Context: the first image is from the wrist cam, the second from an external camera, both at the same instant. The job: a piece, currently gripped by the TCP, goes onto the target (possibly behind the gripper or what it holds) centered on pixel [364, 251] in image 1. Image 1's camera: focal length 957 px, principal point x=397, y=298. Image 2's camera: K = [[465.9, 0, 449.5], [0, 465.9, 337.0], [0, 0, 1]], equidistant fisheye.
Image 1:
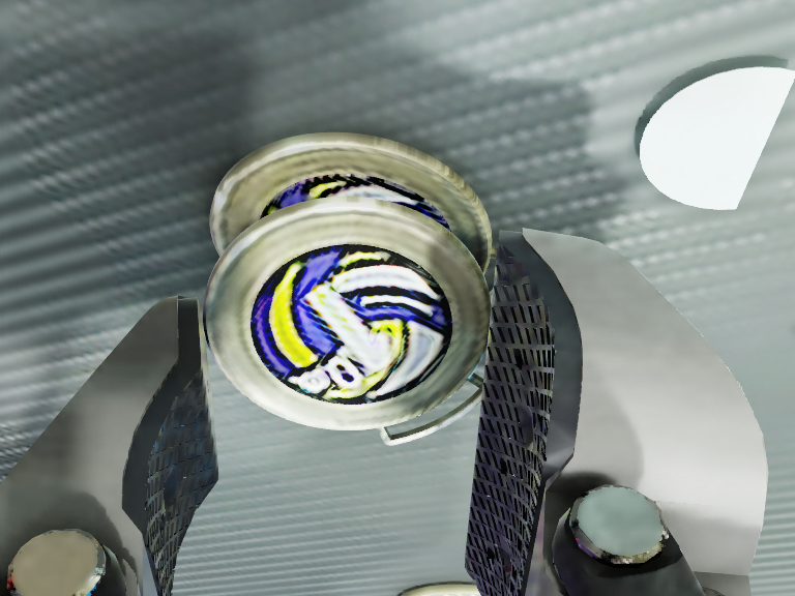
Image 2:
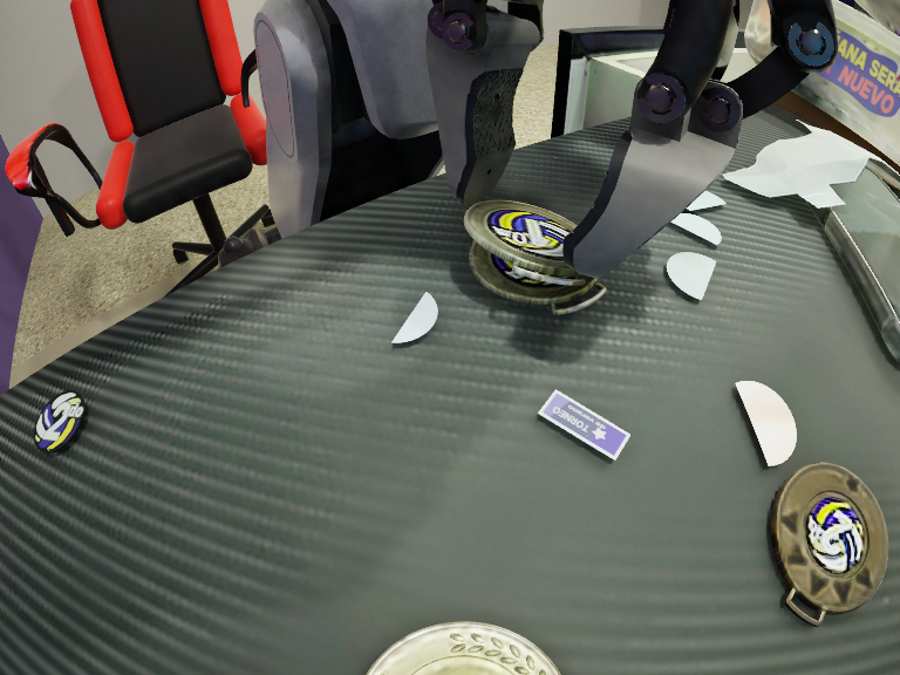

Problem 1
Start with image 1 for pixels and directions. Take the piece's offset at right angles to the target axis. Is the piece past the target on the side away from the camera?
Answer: Yes
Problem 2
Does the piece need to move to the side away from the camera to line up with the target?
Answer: No
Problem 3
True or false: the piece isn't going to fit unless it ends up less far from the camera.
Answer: True
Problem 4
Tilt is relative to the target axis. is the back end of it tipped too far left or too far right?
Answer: right
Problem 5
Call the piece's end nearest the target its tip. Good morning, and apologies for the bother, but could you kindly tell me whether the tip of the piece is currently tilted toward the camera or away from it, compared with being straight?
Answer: Away
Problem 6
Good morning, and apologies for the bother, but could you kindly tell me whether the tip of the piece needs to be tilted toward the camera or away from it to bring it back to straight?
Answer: Toward
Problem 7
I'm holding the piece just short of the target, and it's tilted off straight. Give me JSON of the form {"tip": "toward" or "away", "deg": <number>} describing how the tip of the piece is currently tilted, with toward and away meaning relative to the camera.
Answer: {"tip": "away", "deg": 17}
